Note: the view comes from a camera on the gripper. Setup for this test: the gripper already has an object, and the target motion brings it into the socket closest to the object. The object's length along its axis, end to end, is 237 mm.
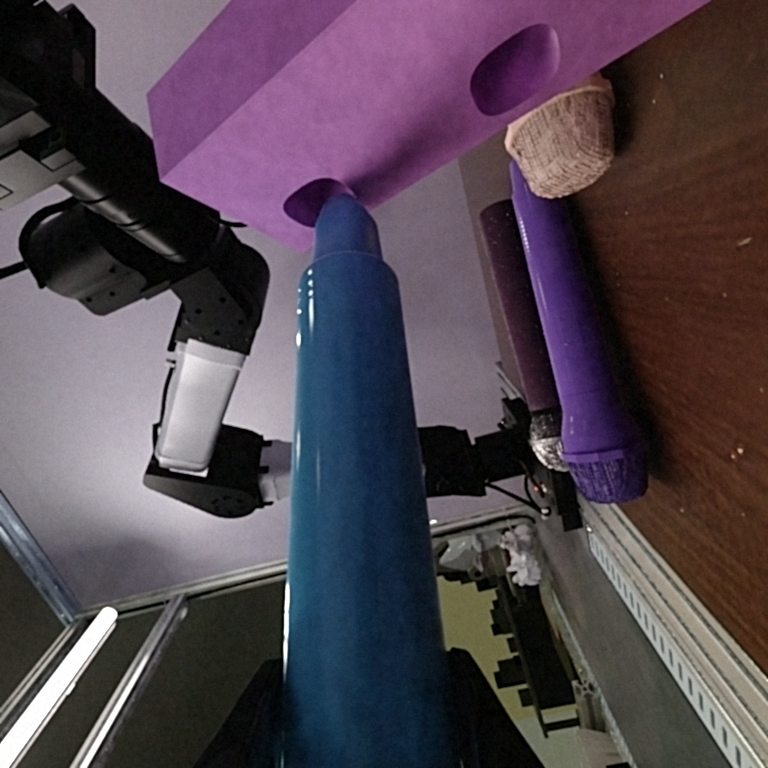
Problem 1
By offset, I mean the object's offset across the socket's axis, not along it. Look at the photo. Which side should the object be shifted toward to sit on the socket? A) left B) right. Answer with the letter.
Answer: A

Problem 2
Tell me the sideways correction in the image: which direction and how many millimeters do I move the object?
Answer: Left, 8.4 mm

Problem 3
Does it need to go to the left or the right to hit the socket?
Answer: left

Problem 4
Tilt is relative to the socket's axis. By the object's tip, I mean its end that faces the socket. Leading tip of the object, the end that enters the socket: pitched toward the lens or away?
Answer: Away

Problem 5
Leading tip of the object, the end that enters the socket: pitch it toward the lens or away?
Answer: Toward the lens

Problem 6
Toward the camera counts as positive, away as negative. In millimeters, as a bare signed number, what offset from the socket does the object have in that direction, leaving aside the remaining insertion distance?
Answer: -2.6

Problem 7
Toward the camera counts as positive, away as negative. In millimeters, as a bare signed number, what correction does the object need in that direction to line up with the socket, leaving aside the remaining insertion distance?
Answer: 2.6

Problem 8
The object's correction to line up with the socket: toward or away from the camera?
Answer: Toward

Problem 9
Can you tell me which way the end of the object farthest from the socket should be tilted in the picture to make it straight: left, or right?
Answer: Right

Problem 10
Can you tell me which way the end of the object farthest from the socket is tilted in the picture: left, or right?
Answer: Left

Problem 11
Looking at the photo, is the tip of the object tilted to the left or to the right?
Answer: To the right.
